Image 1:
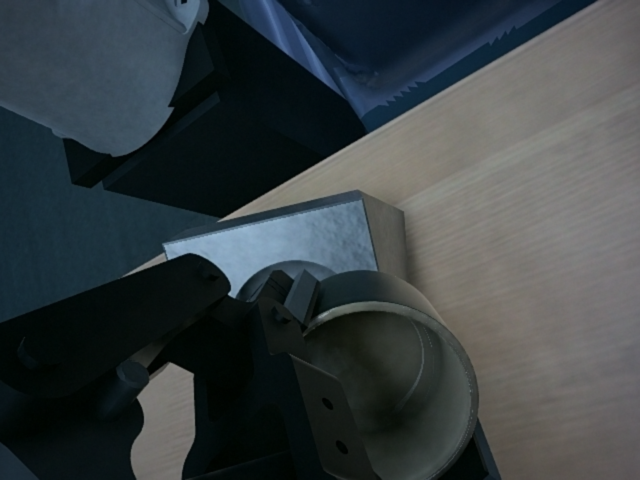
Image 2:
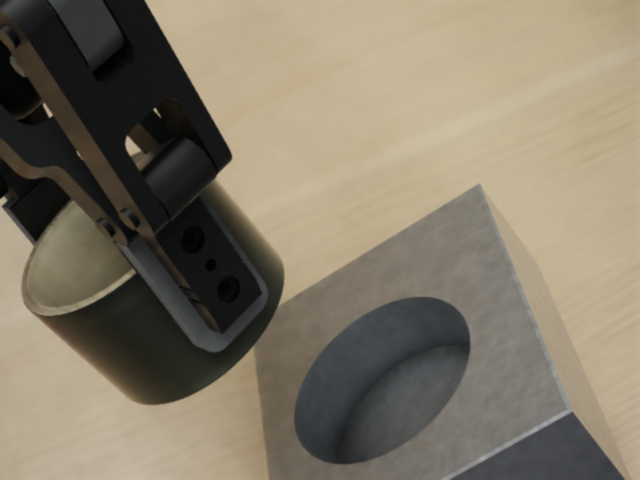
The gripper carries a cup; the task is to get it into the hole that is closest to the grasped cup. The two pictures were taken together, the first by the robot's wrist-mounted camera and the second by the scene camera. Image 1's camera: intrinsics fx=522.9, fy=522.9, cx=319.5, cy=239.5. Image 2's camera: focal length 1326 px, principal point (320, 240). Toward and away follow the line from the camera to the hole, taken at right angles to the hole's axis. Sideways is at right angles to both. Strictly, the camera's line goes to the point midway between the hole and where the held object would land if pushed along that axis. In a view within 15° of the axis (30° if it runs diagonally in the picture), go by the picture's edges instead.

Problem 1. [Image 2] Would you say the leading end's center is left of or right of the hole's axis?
Left

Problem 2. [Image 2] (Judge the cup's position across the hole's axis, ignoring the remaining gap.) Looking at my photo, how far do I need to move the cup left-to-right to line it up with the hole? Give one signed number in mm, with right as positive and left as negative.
+25.6 mm

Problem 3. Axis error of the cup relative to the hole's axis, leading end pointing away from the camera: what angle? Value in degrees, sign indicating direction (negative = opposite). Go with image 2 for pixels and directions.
0
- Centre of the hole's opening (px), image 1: (296, 325)
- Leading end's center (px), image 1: (361, 349)
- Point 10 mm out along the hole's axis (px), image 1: (295, 334)
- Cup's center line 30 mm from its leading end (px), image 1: (368, 390)
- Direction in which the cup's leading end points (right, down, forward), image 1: [0.01, -0.17, 0.98]
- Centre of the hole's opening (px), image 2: (379, 377)
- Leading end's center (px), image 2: (200, 321)
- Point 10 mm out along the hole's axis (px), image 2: (360, 355)
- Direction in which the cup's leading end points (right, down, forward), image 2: [0.55, 0.65, 0.53]
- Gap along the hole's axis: 49.7 mm
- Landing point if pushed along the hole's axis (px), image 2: (304, 429)
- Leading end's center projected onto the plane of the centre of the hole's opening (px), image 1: (353, 305)
